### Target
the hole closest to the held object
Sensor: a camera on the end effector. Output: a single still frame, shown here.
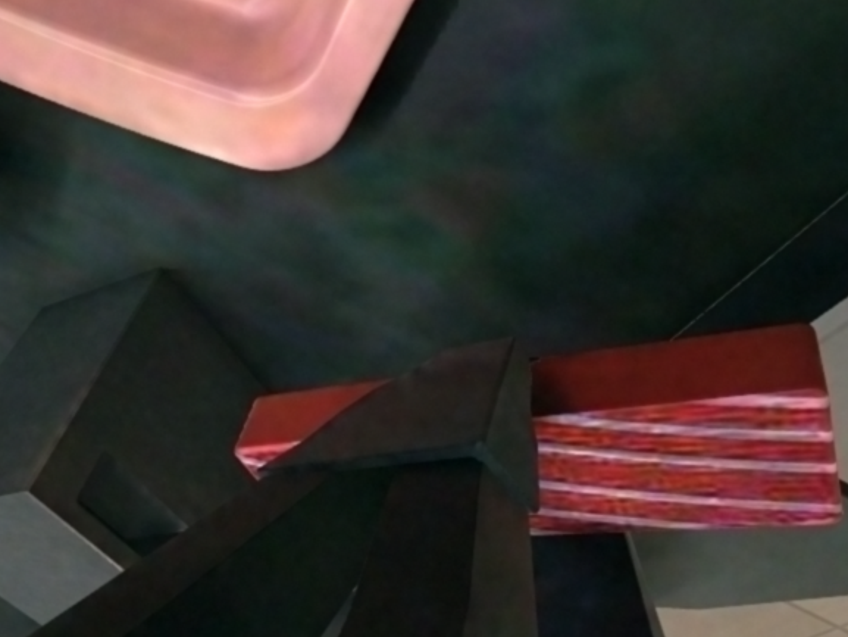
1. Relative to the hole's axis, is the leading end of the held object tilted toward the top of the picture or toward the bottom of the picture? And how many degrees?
Up, 4°
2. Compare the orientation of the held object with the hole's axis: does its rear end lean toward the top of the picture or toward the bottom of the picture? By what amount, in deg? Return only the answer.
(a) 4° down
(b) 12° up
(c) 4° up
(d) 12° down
a
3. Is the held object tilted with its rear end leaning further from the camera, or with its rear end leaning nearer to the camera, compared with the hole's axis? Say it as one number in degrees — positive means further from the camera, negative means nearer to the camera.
2
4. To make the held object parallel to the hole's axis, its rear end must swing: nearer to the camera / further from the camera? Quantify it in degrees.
Nearer, 2°
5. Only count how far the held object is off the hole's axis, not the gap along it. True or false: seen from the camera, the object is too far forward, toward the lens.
True
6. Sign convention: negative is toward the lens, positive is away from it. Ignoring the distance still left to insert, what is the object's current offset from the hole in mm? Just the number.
-4
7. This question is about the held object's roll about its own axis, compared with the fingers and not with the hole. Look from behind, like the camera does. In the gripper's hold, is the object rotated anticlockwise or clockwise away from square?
It's rotated anticlockwise by 2 degrees.
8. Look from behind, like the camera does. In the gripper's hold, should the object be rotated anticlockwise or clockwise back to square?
It should be rotated clockwise by 2 degrees.
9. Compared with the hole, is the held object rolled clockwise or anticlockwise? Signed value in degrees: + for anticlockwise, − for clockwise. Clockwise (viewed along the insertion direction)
1
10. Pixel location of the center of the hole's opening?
[138, 517]
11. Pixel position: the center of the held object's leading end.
[283, 472]
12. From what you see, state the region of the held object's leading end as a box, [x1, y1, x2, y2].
[228, 395, 328, 545]
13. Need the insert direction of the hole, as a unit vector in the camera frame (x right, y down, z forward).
[-0.87, 0.22, 0.45]
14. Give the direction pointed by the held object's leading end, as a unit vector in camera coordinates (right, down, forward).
[-0.89, 0.14, 0.44]
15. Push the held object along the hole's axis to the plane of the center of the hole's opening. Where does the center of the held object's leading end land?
[120, 501]
